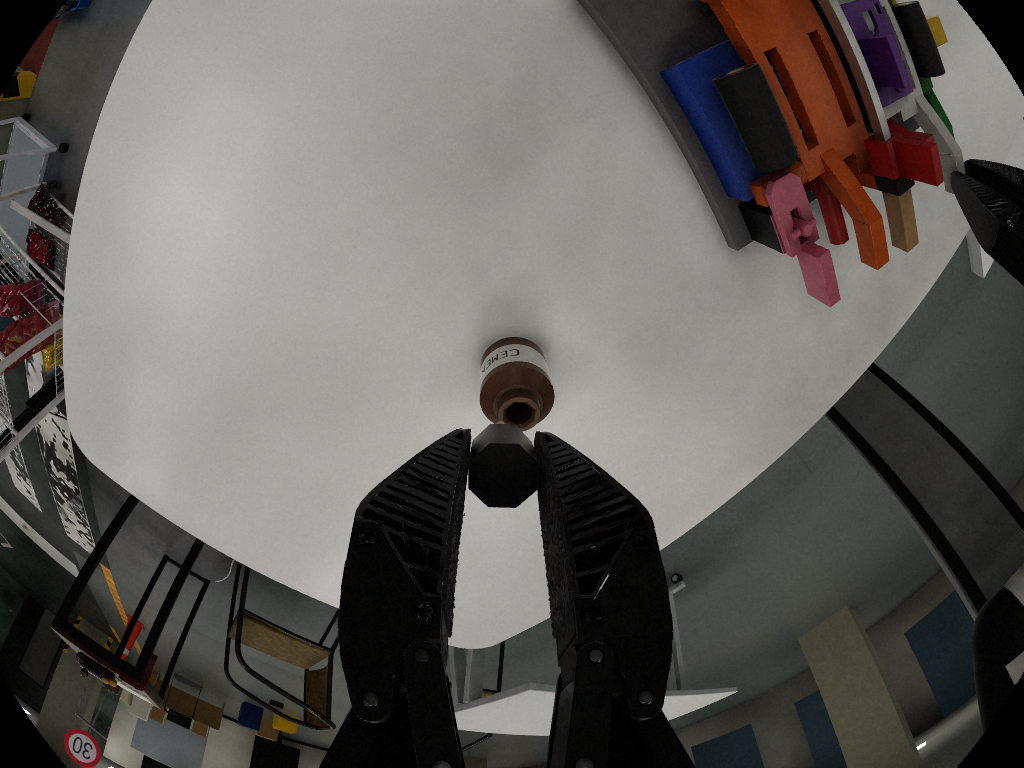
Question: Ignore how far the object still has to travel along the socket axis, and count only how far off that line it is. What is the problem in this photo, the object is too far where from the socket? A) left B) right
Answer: A
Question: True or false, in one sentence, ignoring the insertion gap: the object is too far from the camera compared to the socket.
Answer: False, it is not too far from the camera.
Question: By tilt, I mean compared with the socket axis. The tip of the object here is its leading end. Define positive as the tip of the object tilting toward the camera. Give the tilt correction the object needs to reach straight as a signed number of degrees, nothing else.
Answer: 23.8
